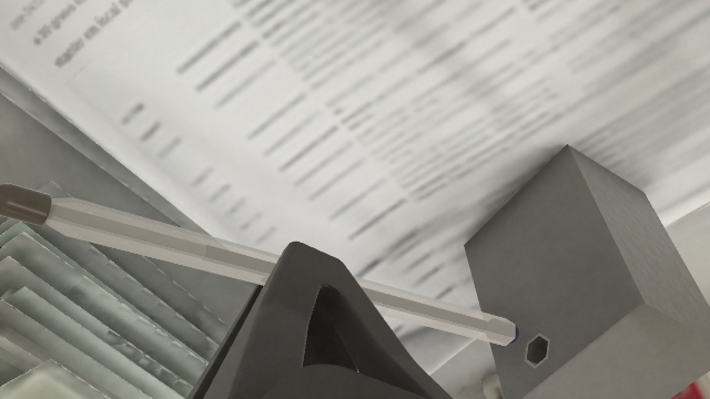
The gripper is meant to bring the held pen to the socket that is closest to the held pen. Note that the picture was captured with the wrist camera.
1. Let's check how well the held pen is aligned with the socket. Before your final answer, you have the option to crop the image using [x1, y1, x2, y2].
[430, 230, 590, 390]
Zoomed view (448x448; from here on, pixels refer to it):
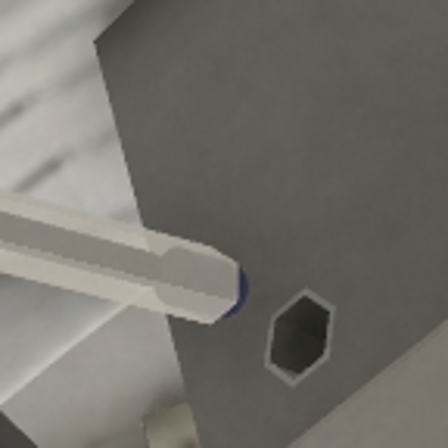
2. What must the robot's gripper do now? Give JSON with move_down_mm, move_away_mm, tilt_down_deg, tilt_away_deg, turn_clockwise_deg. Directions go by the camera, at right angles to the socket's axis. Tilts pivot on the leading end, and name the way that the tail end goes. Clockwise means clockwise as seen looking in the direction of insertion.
{"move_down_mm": 1.2, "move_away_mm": -1.8, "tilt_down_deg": -7, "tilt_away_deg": 10, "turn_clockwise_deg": 0}
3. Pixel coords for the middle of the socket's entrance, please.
[299, 336]
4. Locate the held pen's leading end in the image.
[227, 289]
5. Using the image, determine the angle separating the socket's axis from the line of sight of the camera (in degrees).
50°
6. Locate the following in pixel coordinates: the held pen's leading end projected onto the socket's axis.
[233, 305]
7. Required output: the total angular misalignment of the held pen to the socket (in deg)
12°
